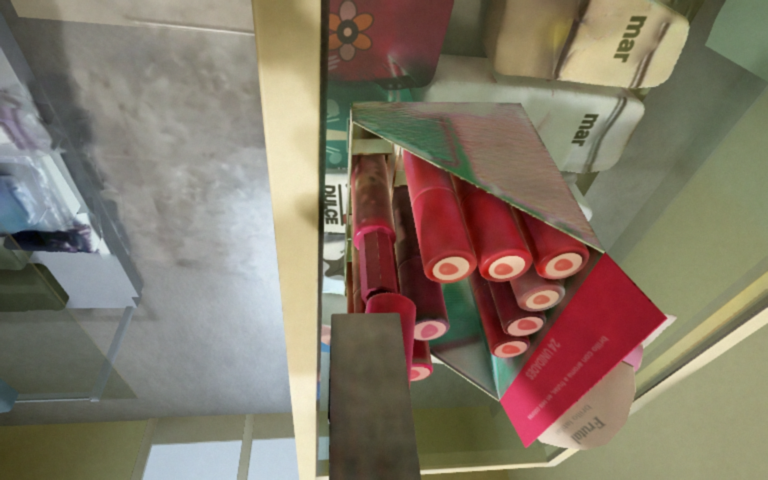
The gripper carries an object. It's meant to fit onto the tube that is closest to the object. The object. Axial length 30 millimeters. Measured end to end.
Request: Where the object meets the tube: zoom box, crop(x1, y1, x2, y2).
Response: crop(350, 260, 450, 360)
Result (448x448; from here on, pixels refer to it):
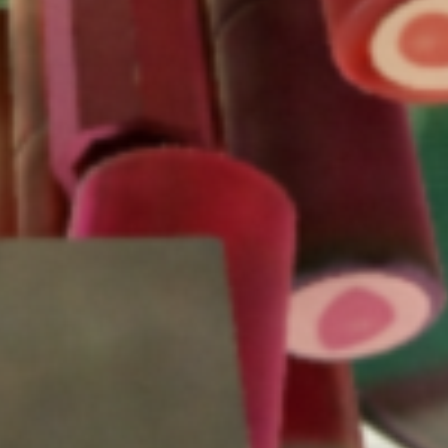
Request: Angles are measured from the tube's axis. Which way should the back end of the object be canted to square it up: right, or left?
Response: It should be canted right.
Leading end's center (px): (185, 209)
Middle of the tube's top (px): (134, 167)
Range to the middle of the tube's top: 14.5 cm
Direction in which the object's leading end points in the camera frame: [0.12, -0.73, 0.68]
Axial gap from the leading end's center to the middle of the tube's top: 5 mm
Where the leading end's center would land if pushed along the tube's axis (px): (180, 159)
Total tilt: 11.6°
